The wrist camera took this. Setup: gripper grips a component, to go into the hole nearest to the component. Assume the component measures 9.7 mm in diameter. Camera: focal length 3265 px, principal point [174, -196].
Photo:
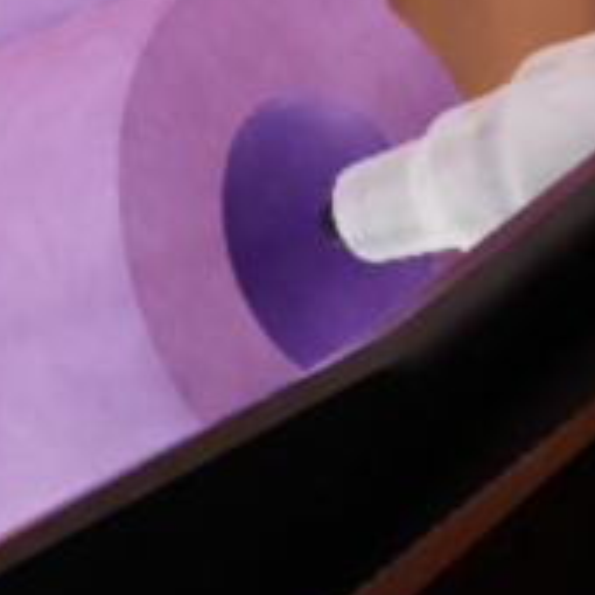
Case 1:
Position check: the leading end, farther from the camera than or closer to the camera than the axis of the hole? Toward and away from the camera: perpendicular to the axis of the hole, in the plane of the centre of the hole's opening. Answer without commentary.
closer
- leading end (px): [328, 223]
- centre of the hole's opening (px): [329, 235]
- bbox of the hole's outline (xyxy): [221, 89, 431, 385]
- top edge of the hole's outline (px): [284, 91]
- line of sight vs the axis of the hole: 48.8°
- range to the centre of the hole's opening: 16.6 cm
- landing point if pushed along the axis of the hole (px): [260, 245]
